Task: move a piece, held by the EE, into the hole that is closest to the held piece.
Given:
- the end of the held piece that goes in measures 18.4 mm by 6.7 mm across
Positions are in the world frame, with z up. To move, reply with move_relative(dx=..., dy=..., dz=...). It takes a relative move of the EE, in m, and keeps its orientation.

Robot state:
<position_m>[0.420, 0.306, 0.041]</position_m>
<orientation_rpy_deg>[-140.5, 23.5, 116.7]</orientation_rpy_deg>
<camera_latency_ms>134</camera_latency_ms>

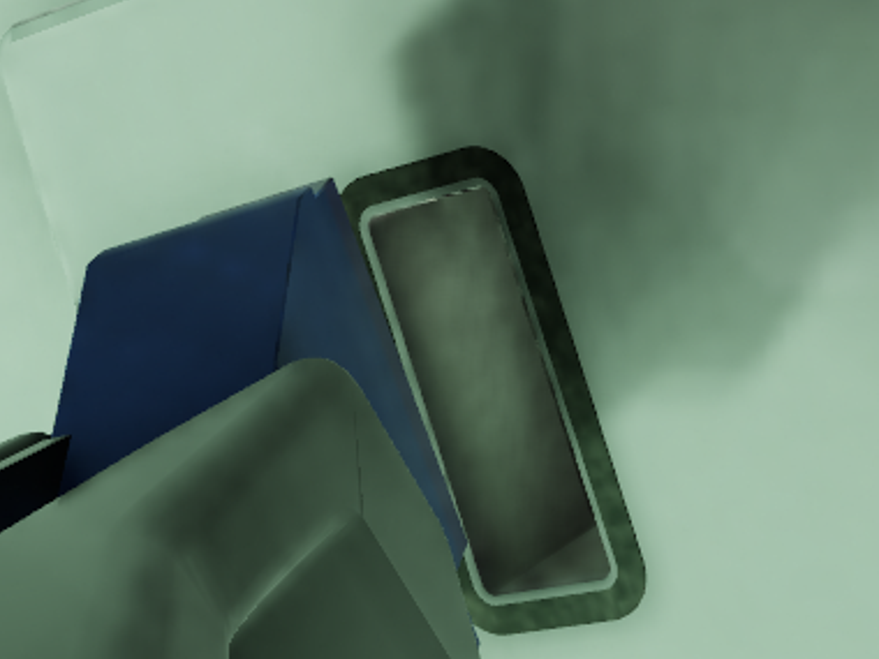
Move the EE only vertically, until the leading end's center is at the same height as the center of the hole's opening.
move_relative(dx=0.000, dy=0.000, dz=-0.009)
